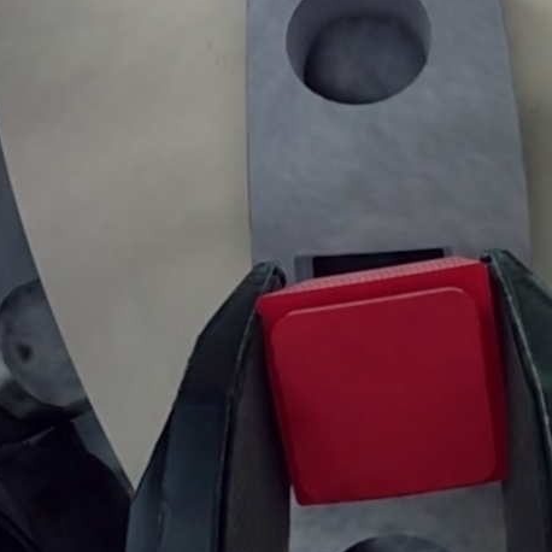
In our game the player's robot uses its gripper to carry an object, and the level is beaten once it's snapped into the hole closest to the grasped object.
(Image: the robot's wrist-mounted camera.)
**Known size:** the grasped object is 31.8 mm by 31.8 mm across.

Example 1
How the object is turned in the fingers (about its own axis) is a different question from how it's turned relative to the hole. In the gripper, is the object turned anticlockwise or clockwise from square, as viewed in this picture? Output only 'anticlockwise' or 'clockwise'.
anticlockwise
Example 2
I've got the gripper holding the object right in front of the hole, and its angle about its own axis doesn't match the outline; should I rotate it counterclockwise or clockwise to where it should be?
Rotate it 5° clockwise.
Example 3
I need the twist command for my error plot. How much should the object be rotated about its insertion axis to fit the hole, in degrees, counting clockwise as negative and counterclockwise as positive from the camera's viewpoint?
-5°
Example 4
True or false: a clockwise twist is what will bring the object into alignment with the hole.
True
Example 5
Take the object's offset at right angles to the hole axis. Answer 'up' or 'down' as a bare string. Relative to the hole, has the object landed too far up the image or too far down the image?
down
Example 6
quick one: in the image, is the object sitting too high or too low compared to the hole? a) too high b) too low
b
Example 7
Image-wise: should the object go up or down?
Up
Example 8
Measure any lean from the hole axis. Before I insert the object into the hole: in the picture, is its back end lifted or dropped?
Dropped
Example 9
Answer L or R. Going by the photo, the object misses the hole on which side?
R
